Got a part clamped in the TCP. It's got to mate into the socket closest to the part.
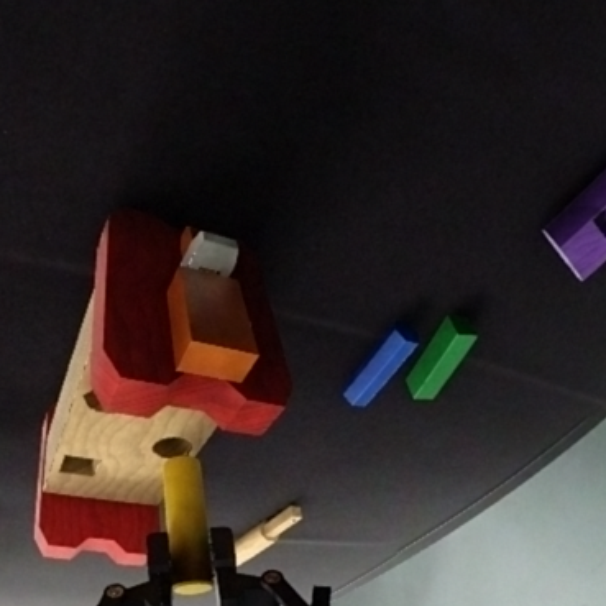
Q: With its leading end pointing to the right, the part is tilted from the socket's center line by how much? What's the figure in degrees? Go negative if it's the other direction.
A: 0
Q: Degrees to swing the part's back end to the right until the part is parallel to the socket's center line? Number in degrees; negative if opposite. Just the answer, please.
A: 0
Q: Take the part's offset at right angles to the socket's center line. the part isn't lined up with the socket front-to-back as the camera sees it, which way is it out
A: back, away from the camera
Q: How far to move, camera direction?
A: 3.1 mm toward the camera.
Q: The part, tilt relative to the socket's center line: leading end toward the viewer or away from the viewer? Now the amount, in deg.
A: toward, 1°
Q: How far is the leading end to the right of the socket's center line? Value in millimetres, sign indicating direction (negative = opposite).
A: 3.3
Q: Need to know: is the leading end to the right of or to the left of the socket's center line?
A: right
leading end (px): (181, 463)
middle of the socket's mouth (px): (172, 447)
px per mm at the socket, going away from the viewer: 1.3
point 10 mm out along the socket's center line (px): (173, 468)
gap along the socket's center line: 6.0 mm
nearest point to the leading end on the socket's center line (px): (172, 460)
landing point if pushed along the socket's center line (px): (180, 451)
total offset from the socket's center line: 4.5 mm
